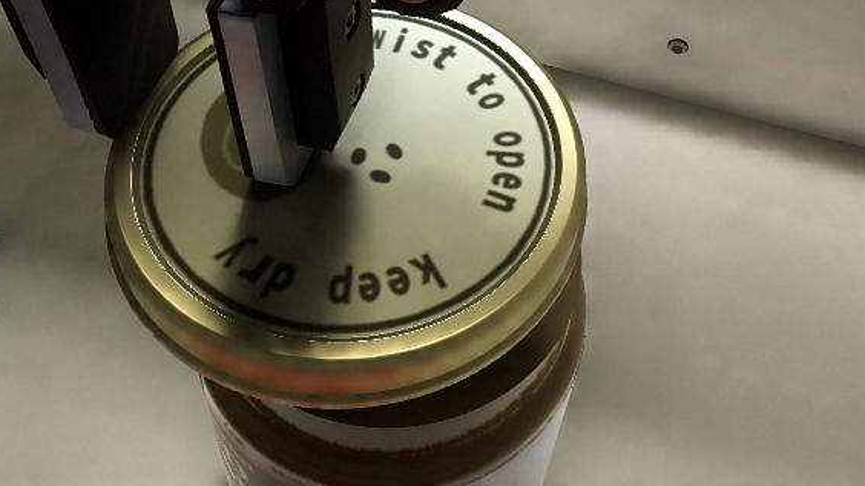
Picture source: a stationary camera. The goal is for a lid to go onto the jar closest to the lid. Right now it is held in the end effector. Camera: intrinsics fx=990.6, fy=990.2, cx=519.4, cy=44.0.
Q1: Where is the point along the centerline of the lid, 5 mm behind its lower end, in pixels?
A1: (354, 163)
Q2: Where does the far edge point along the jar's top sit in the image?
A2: (394, 100)
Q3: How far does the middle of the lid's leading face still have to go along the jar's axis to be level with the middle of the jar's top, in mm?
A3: 23 mm
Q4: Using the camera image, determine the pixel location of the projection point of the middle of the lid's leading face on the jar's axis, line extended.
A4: (398, 165)
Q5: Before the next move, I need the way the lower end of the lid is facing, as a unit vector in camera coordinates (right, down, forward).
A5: [-0.10, 0.69, 0.71]
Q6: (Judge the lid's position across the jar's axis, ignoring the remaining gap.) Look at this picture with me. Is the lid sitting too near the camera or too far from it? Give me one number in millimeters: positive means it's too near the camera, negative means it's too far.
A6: +3 mm
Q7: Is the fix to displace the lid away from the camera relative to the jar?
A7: Yes
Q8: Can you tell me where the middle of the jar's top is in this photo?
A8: (396, 243)
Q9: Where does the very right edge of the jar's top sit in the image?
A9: (581, 239)
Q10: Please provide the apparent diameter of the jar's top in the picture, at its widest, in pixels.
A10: 382 px
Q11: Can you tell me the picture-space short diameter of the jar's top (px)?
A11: 326 px
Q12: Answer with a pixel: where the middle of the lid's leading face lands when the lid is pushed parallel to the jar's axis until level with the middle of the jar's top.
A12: (356, 261)
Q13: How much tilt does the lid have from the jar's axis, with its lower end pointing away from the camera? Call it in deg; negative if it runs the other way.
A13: 0
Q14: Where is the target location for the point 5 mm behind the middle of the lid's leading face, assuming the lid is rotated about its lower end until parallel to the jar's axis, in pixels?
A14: (354, 163)
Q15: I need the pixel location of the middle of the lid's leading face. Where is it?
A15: (355, 183)
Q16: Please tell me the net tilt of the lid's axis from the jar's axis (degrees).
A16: 1 degree
